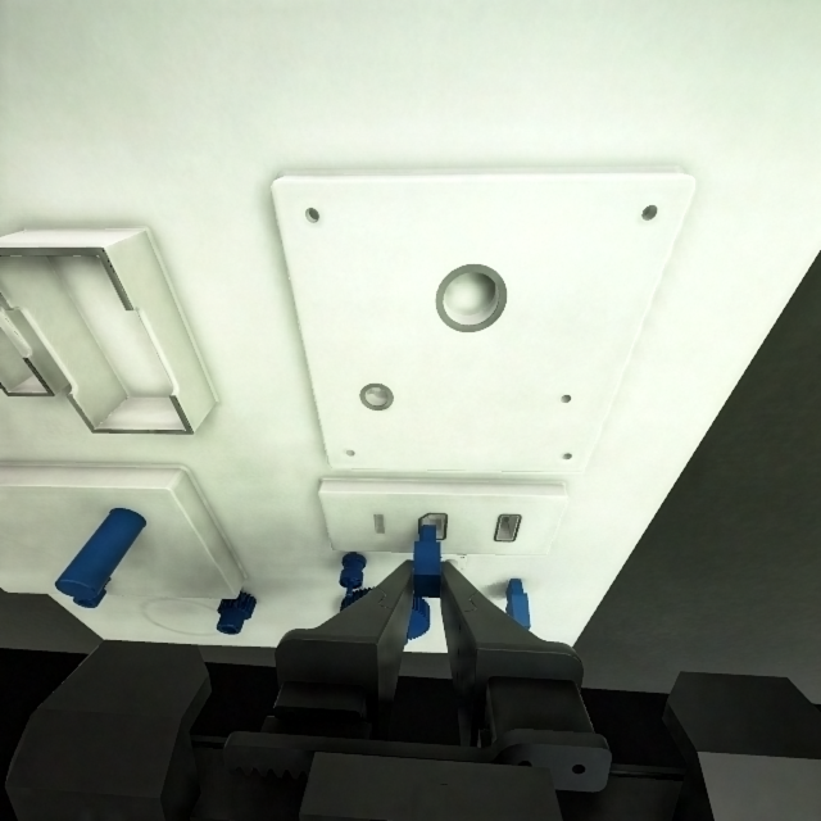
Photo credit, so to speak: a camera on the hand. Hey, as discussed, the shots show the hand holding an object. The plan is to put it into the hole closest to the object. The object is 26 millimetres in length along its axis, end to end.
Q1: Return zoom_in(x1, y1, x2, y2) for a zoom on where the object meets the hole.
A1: zoom_in(370, 500, 500, 630)
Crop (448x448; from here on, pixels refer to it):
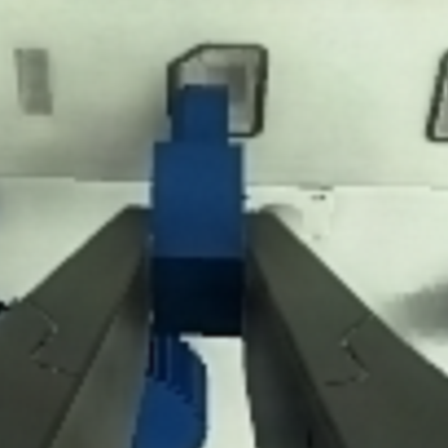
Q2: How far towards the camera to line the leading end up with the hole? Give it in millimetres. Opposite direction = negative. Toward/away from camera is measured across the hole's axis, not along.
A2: 1.5
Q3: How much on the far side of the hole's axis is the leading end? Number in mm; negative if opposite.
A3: 1.5
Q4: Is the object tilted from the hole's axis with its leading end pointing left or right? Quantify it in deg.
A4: 1° right
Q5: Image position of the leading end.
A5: (200, 118)
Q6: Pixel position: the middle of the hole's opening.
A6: (216, 92)
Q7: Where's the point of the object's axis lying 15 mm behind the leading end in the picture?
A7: (198, 216)
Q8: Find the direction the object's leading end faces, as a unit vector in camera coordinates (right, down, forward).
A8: [0.05, -0.63, 0.77]
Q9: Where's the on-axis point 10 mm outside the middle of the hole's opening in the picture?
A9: (217, 153)
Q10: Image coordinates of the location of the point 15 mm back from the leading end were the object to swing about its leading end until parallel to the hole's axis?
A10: (201, 215)
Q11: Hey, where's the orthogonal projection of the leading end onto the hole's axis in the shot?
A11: (216, 112)
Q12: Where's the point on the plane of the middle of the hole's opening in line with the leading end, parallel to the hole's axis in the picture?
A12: (200, 98)
